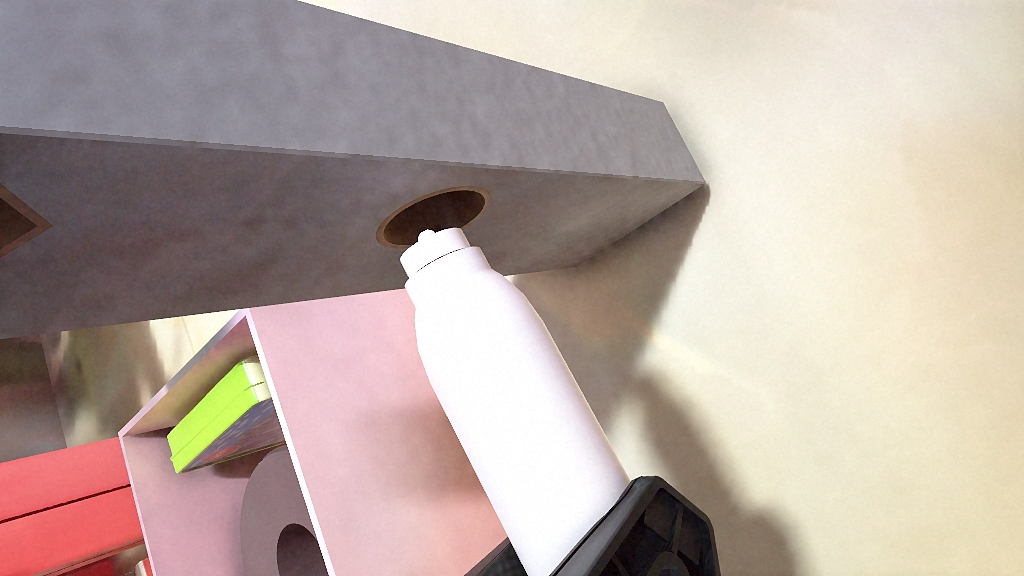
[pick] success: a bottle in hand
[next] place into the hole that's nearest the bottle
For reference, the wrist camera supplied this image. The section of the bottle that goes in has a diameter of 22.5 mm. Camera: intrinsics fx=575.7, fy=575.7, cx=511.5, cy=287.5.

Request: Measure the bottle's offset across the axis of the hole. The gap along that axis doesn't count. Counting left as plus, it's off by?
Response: 3 mm
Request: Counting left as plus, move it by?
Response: -3 mm
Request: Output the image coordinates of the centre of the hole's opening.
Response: (435, 219)
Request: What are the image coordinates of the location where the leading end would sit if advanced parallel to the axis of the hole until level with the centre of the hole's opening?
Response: (409, 194)
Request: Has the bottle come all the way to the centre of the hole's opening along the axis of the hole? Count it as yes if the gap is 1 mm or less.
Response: no
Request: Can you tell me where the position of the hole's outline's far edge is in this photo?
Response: (441, 237)
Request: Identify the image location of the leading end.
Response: (423, 231)
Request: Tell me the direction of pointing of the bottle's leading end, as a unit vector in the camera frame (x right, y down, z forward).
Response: [-0.47, -0.87, 0.15]
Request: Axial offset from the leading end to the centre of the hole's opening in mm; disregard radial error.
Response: 8 mm
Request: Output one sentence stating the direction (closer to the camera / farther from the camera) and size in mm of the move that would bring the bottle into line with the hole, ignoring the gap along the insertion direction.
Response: Move it 16 mm farther from the camera.
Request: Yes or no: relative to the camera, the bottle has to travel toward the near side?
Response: No
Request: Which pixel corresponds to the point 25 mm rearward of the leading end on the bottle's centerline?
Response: (486, 349)
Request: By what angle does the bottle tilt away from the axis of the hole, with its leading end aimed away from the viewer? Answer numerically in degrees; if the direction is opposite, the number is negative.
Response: -4
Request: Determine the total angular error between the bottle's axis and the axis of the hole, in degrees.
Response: 7
